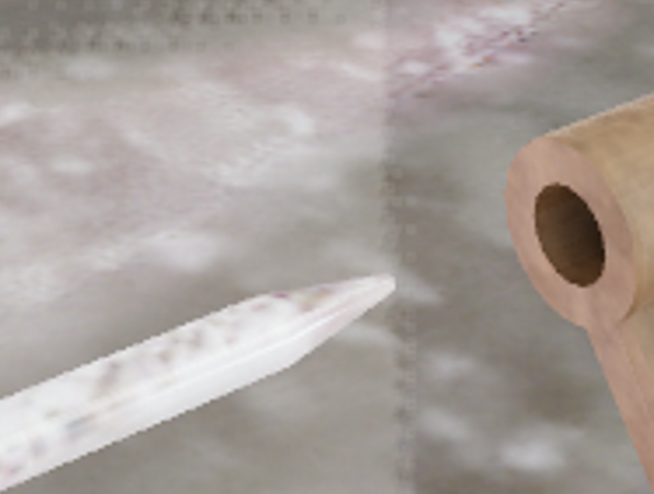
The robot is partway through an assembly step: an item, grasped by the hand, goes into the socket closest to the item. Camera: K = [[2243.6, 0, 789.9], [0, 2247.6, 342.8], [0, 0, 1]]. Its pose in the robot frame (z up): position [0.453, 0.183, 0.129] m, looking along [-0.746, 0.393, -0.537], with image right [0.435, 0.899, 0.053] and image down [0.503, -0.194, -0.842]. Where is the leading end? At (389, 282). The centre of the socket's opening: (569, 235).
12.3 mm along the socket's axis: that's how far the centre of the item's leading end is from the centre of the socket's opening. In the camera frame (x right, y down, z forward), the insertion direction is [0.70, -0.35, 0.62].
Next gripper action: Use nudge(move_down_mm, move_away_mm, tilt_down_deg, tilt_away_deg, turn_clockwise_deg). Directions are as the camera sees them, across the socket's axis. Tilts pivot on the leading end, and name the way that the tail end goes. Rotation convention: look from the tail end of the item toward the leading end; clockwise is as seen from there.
nudge(1.7, -3.0, 0, -1, 0)
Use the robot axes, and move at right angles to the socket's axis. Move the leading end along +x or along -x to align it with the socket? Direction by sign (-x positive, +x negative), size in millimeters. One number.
-3
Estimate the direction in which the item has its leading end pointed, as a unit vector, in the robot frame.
[-0.32, 0.95, 0.01]
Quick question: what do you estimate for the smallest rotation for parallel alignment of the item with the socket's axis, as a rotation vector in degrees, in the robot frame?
[-1, 0, 1]
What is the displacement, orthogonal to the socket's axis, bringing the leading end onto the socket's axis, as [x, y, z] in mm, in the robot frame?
[3.2, 1.1, 0.4]
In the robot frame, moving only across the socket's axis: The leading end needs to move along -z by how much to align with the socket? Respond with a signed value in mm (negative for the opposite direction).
0
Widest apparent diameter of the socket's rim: 110 px
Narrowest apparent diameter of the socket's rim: 62 px
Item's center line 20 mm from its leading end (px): (111, 396)
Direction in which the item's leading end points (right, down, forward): [0.71, -0.35, 0.61]
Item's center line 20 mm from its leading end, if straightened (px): (114, 396)
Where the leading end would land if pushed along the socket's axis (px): (536, 221)
